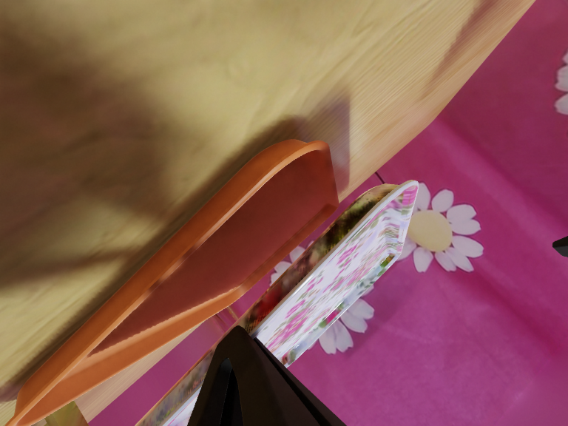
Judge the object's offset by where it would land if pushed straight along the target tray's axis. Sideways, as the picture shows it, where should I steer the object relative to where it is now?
Further left

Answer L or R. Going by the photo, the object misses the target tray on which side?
R

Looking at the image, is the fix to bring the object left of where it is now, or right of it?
The fix is to bring it left.

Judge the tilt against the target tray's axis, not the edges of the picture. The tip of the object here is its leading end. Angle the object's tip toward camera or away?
toward
